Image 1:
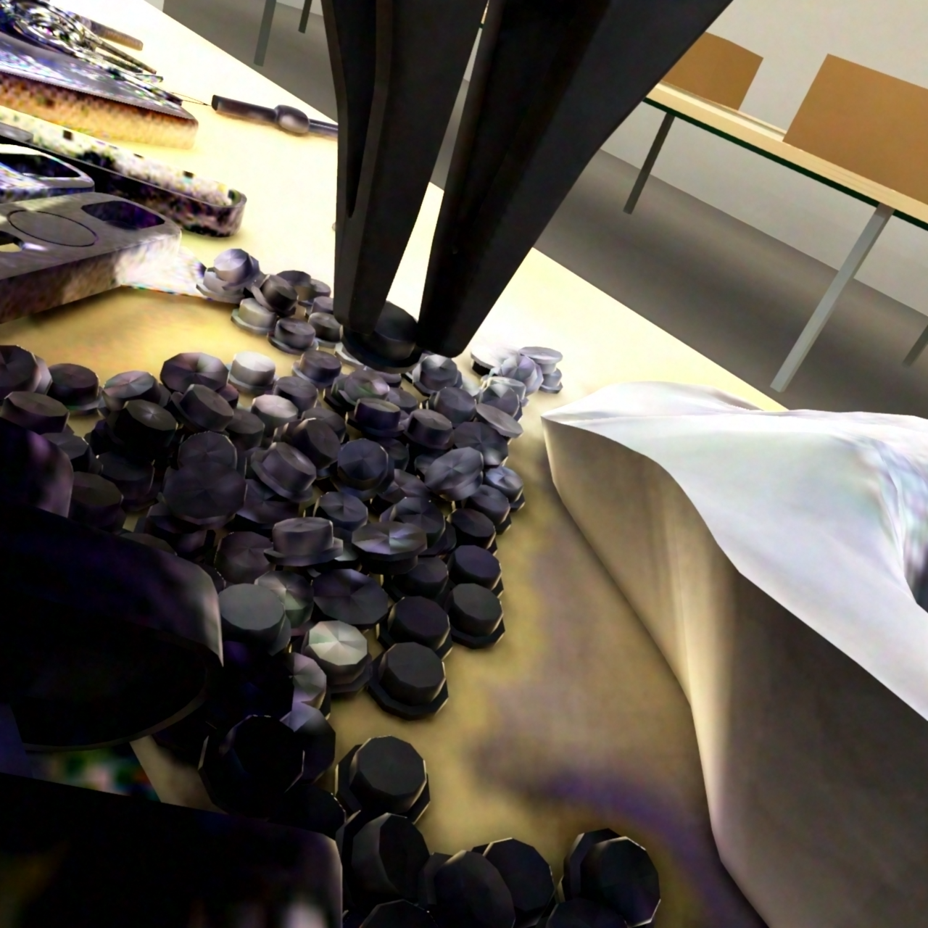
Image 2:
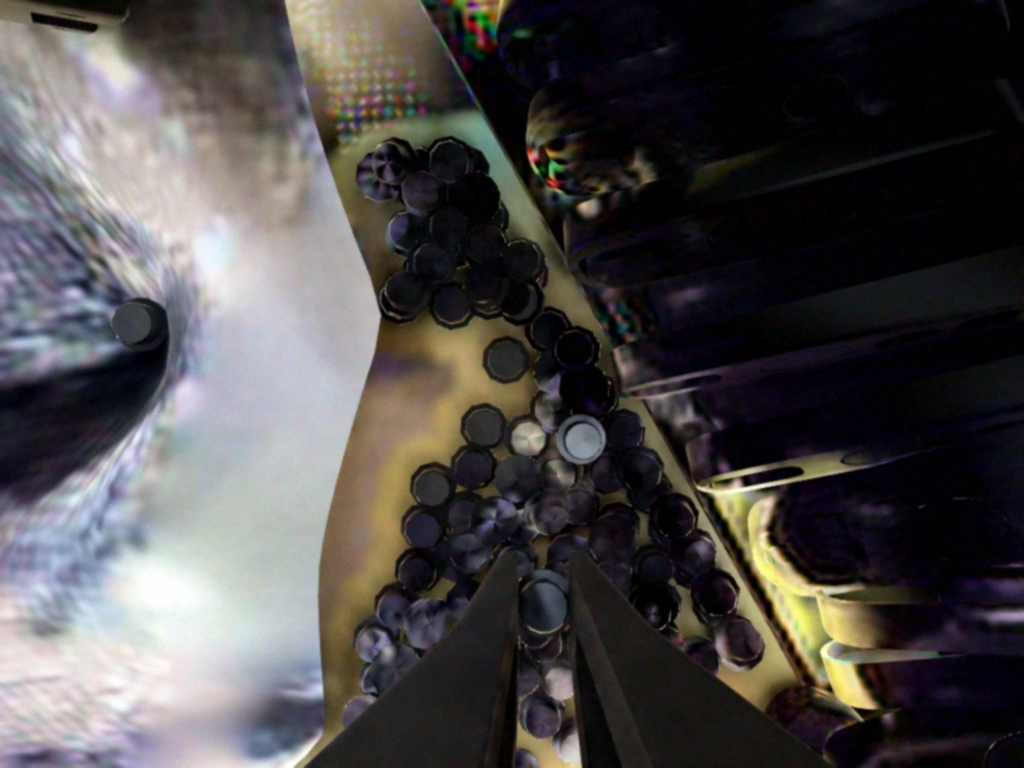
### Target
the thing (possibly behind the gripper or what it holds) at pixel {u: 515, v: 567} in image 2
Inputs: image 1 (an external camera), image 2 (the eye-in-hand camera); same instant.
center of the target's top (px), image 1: [343, 505]
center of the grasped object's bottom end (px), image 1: [379, 344]
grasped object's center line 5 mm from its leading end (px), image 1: [391, 320]
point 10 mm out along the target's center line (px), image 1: [358, 461]
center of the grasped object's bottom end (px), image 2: [542, 602]
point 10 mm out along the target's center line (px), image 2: [517, 581]
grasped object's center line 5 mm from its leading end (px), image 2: [543, 607]
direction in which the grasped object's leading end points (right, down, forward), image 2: [0.01, 0.19, 0.98]
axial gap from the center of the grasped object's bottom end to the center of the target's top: 35.2 mm
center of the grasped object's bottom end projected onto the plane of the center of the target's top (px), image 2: [530, 547]
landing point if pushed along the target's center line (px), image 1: [323, 520]

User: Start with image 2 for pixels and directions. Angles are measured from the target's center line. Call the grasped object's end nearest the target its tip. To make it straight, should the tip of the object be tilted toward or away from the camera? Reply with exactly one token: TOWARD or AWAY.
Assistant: TOWARD

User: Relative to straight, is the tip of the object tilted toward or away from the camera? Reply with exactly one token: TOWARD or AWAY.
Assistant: AWAY

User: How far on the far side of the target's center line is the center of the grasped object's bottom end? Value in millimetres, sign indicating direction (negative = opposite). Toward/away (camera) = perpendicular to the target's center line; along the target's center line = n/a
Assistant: -4.7

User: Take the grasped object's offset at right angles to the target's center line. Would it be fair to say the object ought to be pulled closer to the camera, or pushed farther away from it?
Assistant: pushed

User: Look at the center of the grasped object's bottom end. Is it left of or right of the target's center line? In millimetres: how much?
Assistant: right, 4.9 mm
